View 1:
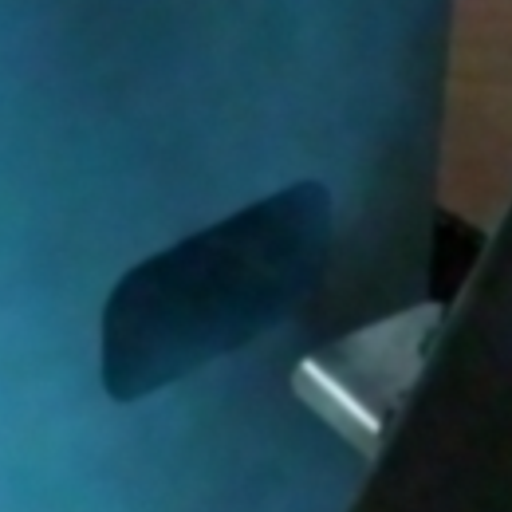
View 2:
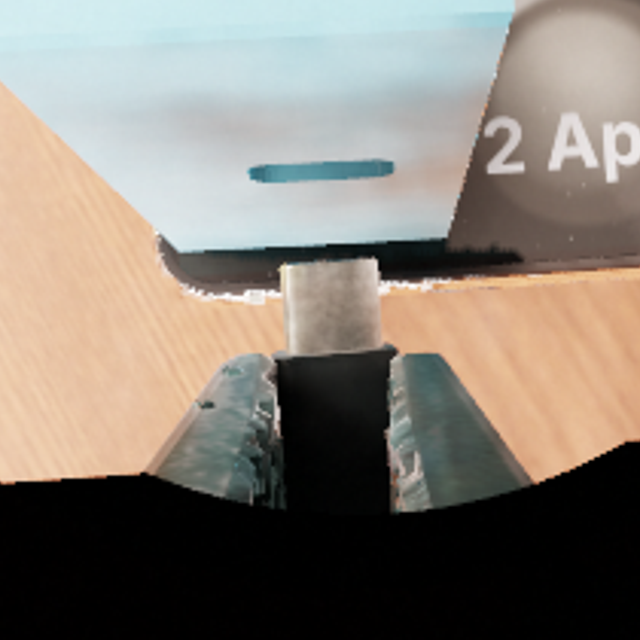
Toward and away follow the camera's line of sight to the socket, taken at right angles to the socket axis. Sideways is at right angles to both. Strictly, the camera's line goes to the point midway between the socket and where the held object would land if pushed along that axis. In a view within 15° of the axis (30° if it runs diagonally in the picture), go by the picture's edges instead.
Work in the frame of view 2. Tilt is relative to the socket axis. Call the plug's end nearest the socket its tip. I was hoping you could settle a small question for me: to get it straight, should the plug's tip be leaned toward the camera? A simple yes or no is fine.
No
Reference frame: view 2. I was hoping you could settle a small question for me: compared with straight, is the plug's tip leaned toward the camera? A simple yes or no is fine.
Yes
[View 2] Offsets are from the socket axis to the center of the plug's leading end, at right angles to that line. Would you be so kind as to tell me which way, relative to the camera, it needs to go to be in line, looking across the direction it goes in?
Away from the camera
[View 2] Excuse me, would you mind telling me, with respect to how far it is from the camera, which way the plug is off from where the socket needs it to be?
Too near the camera
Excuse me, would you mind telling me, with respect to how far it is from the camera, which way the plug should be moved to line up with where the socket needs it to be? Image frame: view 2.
Farther from the camera
